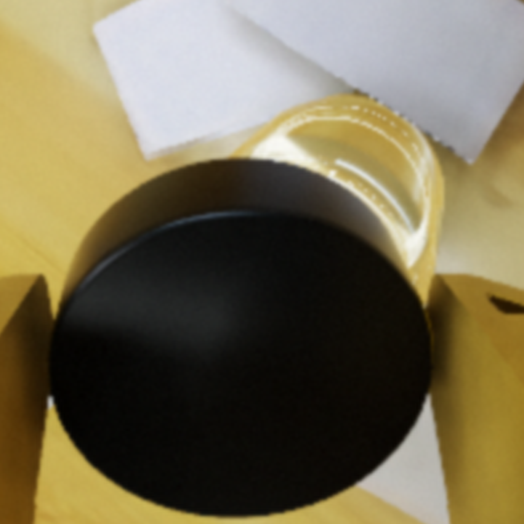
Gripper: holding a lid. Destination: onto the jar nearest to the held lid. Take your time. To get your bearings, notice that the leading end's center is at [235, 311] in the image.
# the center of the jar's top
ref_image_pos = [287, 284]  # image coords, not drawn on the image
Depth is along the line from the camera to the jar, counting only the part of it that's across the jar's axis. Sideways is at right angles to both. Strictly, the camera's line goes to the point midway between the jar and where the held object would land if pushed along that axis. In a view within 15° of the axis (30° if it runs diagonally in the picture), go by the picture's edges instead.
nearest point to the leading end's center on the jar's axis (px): [239, 370]
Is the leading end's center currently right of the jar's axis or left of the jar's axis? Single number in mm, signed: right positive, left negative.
-5
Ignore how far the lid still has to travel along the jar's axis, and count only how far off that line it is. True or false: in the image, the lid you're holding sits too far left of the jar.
True
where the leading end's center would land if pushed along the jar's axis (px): [285, 236]
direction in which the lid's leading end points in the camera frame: [-0.02, -0.40, 0.92]
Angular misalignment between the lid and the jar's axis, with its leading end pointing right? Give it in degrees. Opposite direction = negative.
-24
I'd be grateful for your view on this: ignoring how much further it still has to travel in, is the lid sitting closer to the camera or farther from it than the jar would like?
closer
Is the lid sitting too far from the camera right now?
No
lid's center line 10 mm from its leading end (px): [240, 361]
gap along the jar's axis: 28 mm
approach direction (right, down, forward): [0.36, -0.24, 0.90]
